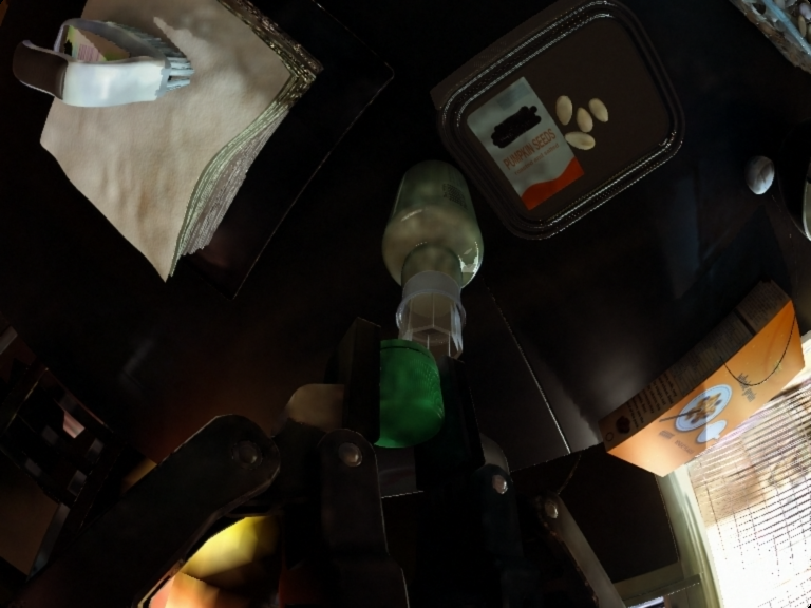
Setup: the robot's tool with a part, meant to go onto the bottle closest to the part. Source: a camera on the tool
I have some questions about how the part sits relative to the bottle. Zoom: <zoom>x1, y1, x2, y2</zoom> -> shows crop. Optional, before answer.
<zoom>290, 260, 480, 450</zoom>
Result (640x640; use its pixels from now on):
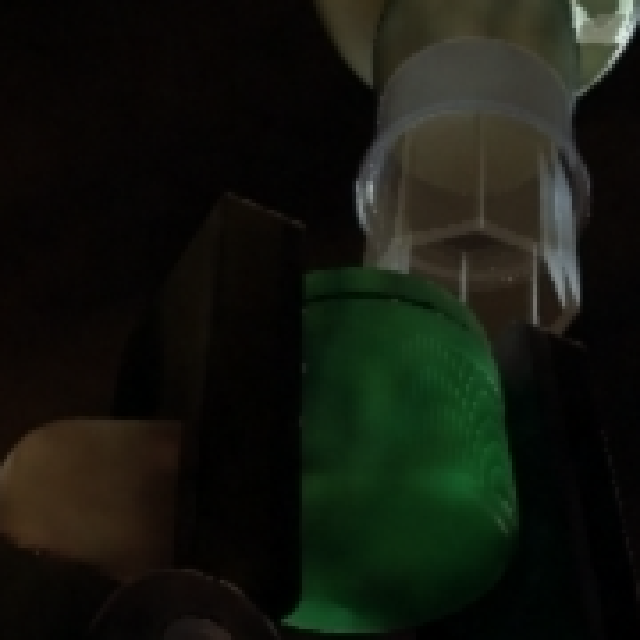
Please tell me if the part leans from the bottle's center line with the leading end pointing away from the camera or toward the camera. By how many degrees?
Away, 0.7°
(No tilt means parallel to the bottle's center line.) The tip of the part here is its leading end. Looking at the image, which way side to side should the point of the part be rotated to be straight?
Right
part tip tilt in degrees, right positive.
-7.5
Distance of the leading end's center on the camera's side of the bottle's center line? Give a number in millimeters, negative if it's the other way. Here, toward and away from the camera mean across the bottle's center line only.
-2
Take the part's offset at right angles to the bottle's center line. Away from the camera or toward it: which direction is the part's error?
Away from the camera.
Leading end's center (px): (352, 367)
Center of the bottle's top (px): (469, 303)
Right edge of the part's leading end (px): (489, 365)
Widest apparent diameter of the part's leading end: 275 px
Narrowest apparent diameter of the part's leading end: 187 px
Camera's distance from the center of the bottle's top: 11.0 cm
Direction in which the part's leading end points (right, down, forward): [-0.06, -0.59, 0.81]
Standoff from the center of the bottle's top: 7 mm
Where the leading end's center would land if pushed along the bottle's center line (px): (360, 311)
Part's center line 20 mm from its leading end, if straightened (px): (328, 550)
